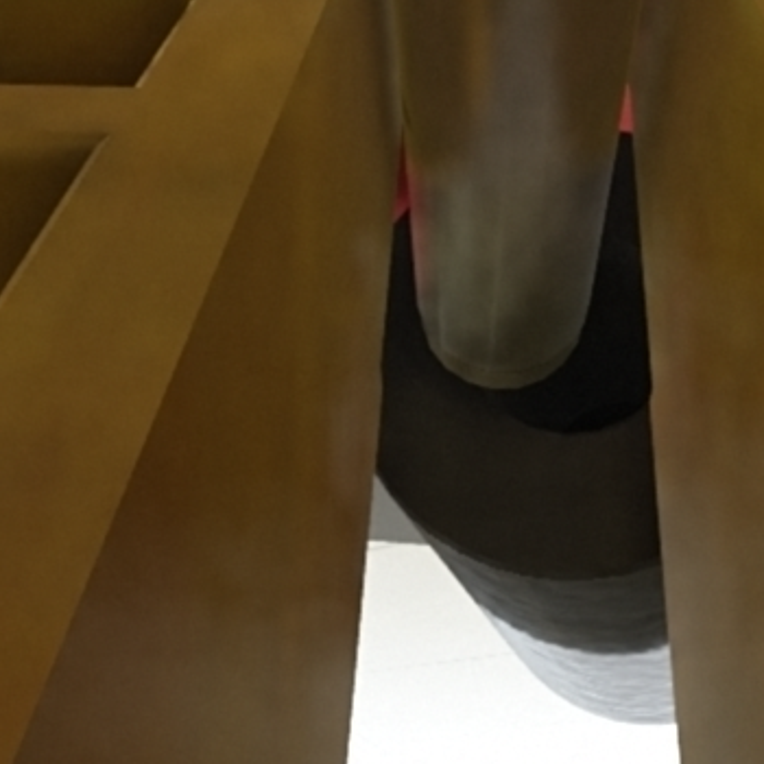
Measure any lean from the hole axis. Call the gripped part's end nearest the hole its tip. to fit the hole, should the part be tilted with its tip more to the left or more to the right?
right

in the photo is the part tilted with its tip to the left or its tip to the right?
left

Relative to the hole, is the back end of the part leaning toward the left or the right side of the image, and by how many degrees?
Toward the right side, 10 degrees

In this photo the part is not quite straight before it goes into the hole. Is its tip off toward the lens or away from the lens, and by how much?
Away from the lens, 5°

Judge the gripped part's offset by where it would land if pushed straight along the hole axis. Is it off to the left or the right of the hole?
left

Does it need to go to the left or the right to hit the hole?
right
